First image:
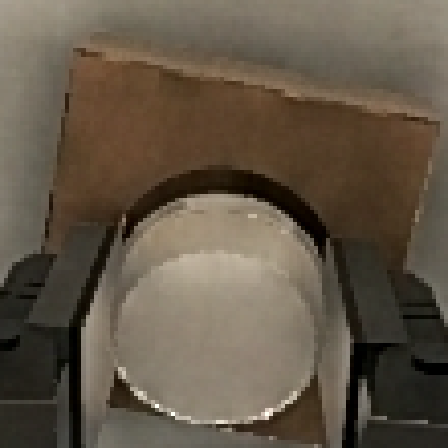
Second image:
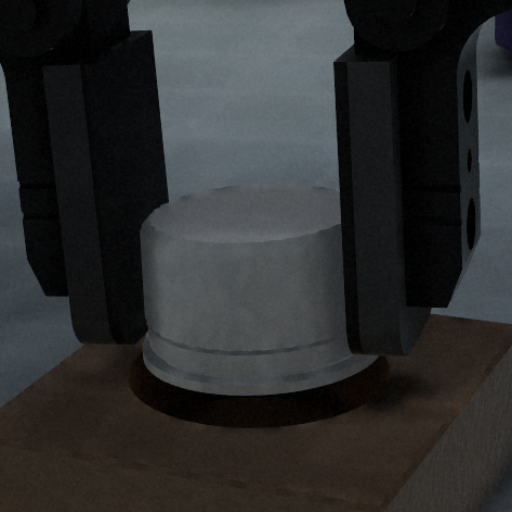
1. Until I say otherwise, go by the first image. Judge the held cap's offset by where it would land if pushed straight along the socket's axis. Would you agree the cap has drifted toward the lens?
No
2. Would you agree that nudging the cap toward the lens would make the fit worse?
No
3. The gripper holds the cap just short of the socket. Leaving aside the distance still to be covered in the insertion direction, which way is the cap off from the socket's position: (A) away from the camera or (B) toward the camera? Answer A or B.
A
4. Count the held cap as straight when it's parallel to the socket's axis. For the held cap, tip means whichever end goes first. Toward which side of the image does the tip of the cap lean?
Left
